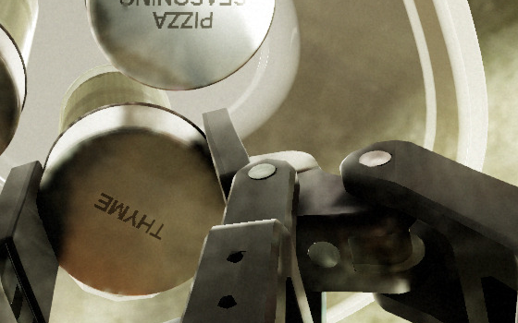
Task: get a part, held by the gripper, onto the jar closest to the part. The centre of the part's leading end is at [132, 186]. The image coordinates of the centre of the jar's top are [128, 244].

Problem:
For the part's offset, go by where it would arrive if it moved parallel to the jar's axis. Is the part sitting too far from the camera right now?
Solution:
No

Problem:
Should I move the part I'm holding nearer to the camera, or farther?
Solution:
I should move it farther.

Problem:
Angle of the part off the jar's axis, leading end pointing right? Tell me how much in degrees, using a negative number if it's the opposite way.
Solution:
5

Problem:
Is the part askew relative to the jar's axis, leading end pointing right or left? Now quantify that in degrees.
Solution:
5° right

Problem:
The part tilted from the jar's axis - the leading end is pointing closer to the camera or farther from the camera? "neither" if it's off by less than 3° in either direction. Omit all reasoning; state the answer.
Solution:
Farther

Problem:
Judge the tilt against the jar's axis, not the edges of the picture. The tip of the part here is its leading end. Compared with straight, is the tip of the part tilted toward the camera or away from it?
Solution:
The tip is tilted 4° away from the camera.

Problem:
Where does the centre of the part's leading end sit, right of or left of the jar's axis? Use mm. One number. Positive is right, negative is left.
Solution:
3

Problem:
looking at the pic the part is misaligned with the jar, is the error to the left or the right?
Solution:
to the right

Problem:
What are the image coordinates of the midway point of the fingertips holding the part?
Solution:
[128, 171]

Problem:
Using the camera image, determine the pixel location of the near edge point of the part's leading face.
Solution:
[123, 101]

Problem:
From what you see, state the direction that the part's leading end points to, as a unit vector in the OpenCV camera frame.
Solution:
[0.02, -0.29, 0.96]

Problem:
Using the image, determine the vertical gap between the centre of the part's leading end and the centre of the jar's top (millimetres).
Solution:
5

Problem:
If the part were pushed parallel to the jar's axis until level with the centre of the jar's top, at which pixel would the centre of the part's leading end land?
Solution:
[131, 175]

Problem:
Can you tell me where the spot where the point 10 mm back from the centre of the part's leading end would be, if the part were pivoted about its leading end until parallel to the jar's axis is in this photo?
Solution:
[136, 208]
